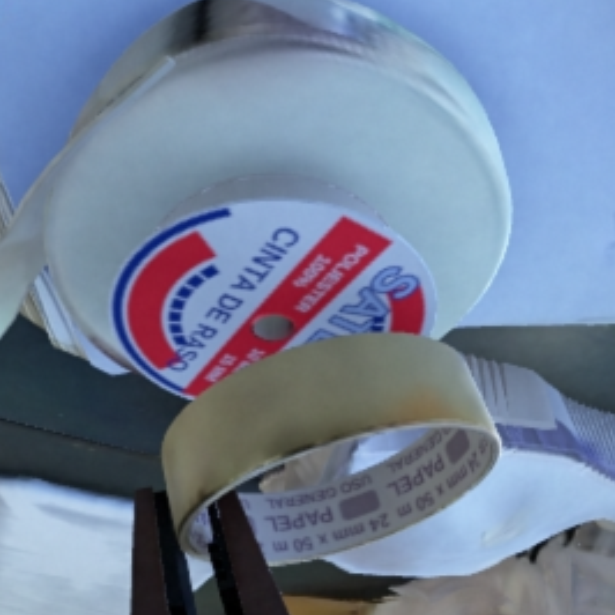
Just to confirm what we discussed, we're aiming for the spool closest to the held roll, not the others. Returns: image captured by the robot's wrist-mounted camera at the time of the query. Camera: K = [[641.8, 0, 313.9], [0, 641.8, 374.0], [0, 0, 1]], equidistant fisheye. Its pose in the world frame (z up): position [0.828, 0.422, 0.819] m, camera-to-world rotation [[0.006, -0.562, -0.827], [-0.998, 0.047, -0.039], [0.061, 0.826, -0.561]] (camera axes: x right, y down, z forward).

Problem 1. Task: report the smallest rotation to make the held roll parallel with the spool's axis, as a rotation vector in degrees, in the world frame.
[-12, 2, 0]
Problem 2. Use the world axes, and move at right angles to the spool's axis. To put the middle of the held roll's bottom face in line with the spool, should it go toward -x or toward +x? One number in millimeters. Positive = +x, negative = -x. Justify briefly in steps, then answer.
Move to the right ≈ -9.9 mm, along [0.01, -1.00, 0.00]
Move away from the viewer ≈ -18.8 mm, along [-1.00, -0.01, 0.00]
x: -9.9 × 0.01 + -18.8 × -1.0 = 18.7 mm
Final answer: 18.7
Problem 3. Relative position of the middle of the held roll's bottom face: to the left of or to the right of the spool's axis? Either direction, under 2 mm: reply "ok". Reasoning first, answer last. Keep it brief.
Leading end at [319, 429], spool at [274, 328]
Gap along the axis ≈ 18.0 mm
Pushed straight on, it lands at [315, 370]
Its miss has a component of 38.9 px to the right
Scale that way ≈ 3.93 px/mm
Offset = 38.9 / 3.93 = 9.9 mm
Final answer: right
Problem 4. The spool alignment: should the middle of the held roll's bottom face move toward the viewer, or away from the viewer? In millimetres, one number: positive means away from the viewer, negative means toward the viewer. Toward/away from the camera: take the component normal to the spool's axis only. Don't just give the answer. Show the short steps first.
Leading end at [319, 429], spool at [274, 328]
Gap along the axis ≈ 18.0 mm
Pushed straight on, it lands at [315, 370]
Its miss has a component of 43.7 px away from the viewer
Scale that way ≈ 2.33 px/mm
Offset = 43.7 / 2.33 = 18.8 mm
Final answer: -18.8
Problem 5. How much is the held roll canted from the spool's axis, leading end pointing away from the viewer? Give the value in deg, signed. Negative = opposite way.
-3
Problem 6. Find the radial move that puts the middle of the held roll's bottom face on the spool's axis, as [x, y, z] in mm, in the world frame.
[18.6, 10.1, 0.0]
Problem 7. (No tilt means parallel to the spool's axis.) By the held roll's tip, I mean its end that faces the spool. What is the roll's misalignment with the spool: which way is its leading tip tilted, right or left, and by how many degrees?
Left, 12 degrees
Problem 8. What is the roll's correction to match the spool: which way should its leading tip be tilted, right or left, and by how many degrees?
Right, 12 degrees
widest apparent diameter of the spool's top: 330 px
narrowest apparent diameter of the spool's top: 214 px
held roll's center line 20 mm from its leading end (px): [342, 501]
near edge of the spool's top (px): [262, 199]
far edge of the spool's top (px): [282, 414]
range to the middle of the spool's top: 15.6 cm
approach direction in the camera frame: [-0.06, -0.83, 0.56]
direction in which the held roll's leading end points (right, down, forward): [-0.27, -0.82, 0.51]
